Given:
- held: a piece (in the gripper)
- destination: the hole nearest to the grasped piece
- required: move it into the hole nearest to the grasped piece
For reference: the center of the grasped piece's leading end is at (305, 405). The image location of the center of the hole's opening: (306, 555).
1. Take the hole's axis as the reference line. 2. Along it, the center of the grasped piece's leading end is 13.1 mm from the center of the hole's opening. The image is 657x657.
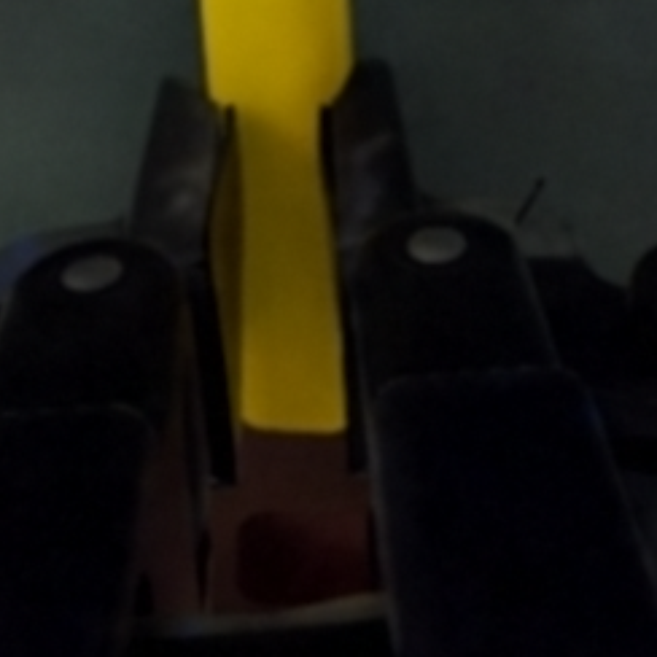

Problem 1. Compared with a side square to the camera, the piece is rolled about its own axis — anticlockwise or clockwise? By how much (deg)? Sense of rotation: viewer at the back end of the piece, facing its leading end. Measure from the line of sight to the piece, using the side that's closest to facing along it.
clockwise, 15 deg
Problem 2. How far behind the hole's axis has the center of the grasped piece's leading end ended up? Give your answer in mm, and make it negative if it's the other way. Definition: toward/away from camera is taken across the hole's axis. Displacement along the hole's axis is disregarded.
5.3
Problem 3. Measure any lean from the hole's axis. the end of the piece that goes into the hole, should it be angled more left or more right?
left
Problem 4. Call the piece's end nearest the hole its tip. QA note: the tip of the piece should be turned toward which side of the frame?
Left
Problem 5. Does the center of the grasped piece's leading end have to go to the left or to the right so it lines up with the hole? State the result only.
right
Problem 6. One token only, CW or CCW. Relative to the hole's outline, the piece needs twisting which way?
CCW
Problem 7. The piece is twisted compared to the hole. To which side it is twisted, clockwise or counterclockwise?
Clockwise
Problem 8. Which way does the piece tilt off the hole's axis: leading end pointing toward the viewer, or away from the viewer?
away
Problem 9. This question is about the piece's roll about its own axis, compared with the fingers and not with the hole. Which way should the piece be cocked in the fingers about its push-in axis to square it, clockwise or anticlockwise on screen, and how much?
anticlockwise, 13°
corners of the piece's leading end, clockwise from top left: (263, 369), (370, 375), (350, 444), (235, 437)
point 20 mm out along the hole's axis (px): (315, 373)
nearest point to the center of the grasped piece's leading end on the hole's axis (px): (312, 437)
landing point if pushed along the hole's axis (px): (299, 520)
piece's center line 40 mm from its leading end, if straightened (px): (322, 24)
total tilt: 6 deg
